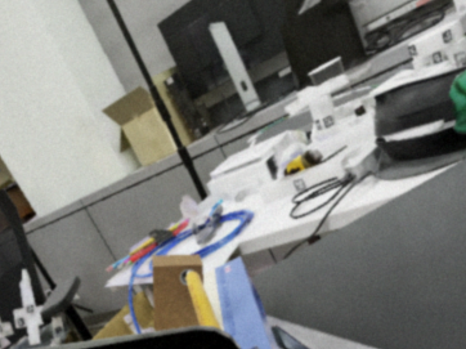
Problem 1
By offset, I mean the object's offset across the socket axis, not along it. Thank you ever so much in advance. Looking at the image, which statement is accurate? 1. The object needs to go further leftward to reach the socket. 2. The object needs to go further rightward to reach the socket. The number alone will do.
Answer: 1
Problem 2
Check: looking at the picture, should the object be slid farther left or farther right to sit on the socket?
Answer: Farther left
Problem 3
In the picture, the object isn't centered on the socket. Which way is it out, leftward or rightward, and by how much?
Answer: Rightward, 2 mm
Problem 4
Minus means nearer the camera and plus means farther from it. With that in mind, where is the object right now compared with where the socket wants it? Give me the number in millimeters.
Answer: -7 mm
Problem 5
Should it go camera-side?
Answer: No.
